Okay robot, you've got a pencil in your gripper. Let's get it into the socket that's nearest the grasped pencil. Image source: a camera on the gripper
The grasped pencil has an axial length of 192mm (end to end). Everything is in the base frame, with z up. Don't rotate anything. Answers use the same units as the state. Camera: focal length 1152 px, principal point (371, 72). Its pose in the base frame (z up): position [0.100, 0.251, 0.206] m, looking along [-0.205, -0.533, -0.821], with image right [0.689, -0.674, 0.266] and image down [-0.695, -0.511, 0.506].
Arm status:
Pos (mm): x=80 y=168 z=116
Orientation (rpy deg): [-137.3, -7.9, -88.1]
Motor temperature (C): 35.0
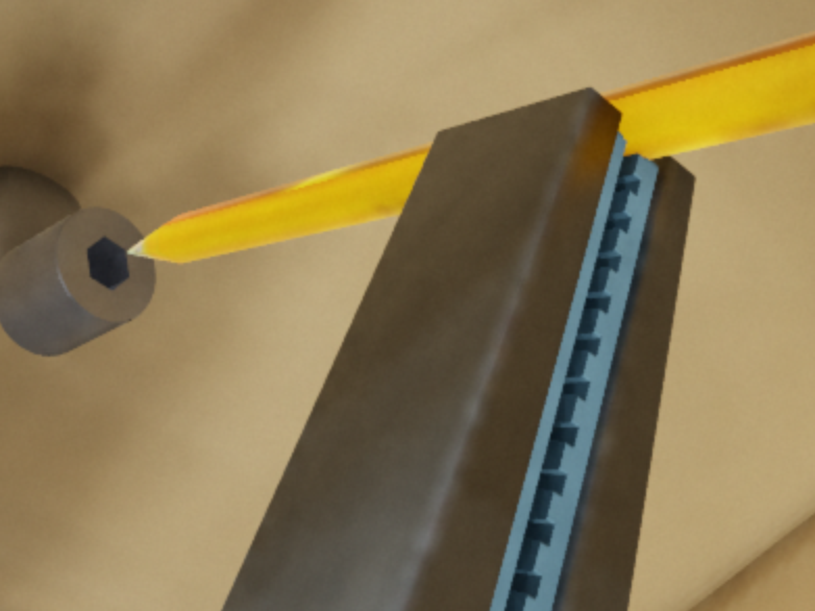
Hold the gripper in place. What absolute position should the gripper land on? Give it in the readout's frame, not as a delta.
x=80 y=168 z=116
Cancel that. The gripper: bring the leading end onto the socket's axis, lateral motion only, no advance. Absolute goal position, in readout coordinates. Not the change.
x=80 y=168 z=116
